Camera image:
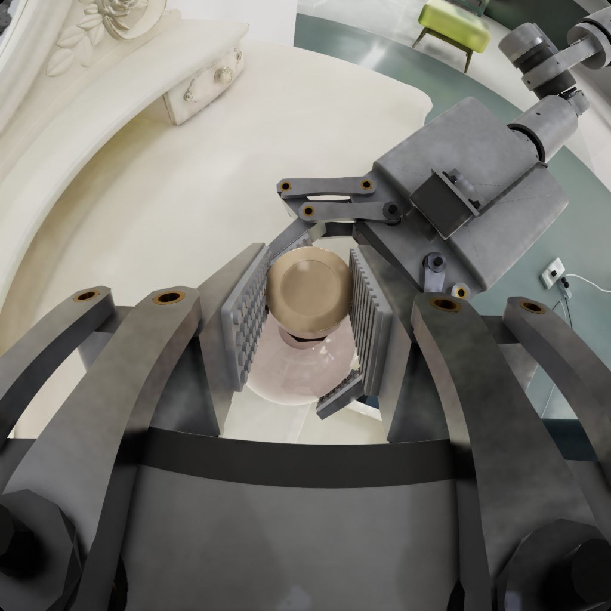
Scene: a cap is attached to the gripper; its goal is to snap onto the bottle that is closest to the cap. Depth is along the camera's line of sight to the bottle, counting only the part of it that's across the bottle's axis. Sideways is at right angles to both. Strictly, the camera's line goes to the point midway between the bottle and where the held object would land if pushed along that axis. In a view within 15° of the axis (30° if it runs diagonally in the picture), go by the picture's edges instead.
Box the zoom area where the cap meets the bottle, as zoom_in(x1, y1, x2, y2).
zoom_in(250, 240, 370, 360)
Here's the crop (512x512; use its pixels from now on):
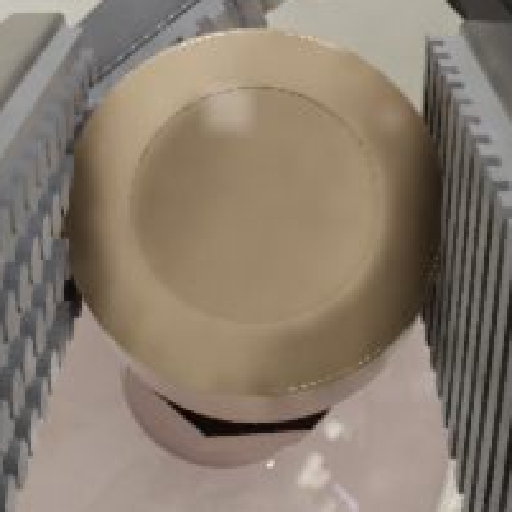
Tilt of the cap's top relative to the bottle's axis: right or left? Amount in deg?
left, 6 degrees
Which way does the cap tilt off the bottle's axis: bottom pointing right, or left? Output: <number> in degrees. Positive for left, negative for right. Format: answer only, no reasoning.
-6
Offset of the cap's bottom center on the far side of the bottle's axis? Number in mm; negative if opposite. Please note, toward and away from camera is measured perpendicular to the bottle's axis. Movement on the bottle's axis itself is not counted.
+3.3
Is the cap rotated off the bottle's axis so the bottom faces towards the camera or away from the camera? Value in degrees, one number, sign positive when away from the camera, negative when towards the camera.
+4
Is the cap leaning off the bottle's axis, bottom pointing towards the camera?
no
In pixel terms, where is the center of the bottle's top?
(250, 308)
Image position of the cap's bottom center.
(257, 253)
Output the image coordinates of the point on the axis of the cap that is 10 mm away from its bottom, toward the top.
(255, 219)
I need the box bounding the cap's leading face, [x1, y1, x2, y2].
[86, 93, 428, 424]
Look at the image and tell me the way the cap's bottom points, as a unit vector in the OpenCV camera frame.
[0.03, 0.24, 0.97]
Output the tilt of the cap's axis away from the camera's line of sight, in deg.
15 degrees
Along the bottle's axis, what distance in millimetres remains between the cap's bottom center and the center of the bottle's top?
Can't tell exactly when looking along the axis: about 3 to 15 mm. A side view would settle it.
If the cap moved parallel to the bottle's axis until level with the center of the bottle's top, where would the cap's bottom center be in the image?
(250, 269)
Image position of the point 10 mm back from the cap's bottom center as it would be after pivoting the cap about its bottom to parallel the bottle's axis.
(272, 217)
